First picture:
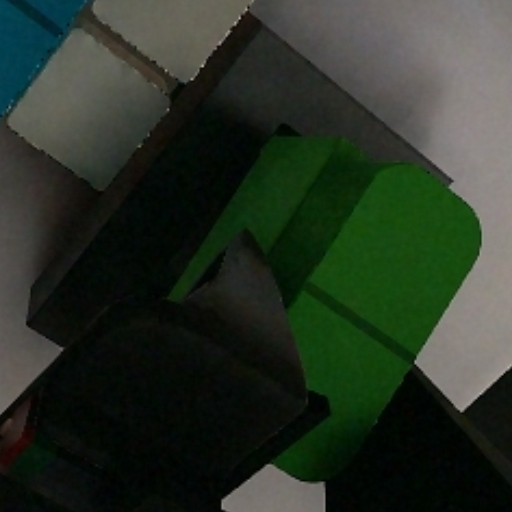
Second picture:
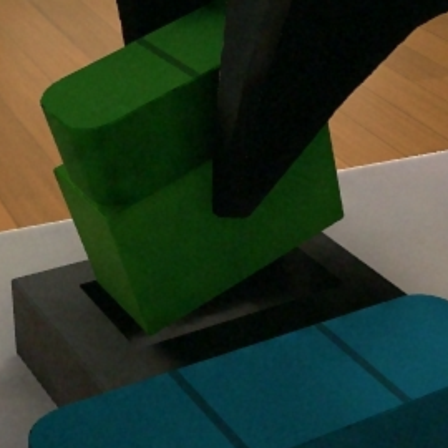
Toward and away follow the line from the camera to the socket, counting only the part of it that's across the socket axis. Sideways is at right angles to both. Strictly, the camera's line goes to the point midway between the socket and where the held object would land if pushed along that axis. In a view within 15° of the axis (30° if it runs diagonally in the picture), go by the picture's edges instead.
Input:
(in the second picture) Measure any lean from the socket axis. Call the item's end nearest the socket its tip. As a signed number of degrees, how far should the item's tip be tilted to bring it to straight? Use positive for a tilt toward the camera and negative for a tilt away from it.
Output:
+10°
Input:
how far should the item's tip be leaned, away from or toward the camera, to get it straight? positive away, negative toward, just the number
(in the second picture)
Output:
-10°
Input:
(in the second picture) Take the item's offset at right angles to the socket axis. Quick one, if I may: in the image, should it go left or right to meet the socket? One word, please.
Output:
left
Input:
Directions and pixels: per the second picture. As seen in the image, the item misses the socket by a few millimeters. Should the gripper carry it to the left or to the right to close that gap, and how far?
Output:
To the left, 1.4 mm
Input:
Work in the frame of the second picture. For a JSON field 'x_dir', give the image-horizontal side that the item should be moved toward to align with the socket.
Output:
left
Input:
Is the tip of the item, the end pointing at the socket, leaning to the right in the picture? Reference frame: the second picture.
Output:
Yes
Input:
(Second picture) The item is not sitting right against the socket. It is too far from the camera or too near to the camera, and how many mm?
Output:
Too near to the camera, by 2.0 mm.
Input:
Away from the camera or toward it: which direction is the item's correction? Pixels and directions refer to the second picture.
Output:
Away from the camera.
